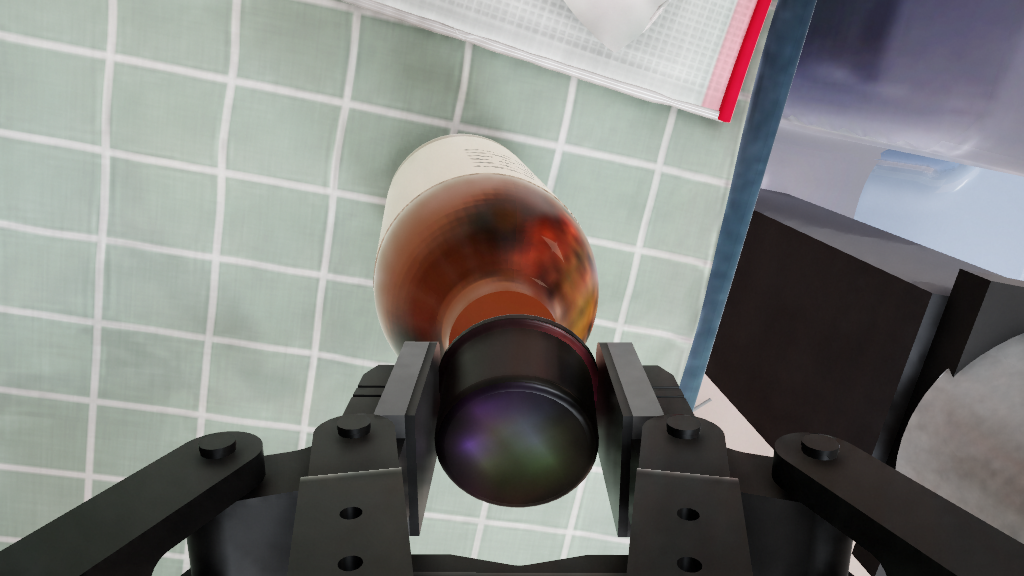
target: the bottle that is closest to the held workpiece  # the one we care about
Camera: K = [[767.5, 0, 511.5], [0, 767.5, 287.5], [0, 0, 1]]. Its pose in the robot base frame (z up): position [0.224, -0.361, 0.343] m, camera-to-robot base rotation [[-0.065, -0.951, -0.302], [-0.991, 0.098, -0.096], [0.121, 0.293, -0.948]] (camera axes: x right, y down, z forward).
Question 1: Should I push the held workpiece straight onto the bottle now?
No. Tilt the held workpiece's rear end 11° to the right and 8° toward the viewer, pivoting on its leading end. Then push it straight on.
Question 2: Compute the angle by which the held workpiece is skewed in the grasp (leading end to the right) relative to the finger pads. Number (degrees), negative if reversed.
1
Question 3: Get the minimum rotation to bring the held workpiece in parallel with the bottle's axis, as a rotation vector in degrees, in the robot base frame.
[9, 10, 0]
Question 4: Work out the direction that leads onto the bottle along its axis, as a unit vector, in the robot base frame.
[0.00, 0.00, -1.00]
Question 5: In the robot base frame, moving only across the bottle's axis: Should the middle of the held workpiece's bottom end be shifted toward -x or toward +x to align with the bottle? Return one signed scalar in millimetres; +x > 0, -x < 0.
0.2
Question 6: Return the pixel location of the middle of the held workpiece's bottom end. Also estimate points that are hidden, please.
x=518, y=383
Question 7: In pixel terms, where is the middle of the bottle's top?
x=504, y=344
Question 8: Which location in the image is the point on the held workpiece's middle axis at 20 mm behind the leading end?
x=516, y=446
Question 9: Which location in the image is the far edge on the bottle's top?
x=520, y=393
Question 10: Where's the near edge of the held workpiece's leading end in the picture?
x=494, y=315
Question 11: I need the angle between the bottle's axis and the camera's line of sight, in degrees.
22°
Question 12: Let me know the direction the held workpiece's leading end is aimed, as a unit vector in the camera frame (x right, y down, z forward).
[0.03, -0.47, 0.88]
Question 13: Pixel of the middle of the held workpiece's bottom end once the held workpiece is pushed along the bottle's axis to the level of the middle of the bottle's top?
x=506, y=344
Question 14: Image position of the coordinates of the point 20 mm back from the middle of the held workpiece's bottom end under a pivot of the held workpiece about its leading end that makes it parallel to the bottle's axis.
x=532, y=428
